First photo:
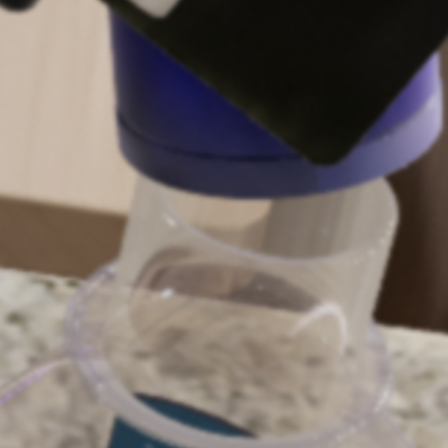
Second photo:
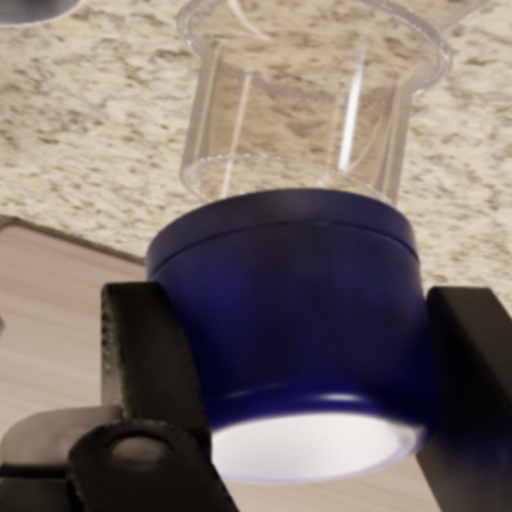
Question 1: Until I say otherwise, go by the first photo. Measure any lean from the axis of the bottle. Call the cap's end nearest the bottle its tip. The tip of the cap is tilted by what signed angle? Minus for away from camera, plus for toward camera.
+7°

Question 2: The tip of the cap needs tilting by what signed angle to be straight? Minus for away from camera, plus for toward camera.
-7°

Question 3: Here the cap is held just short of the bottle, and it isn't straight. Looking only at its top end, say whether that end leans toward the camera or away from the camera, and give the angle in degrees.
Away from the camera, 7°

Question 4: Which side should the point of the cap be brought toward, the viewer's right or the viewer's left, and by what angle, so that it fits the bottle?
The viewer's left, 16°
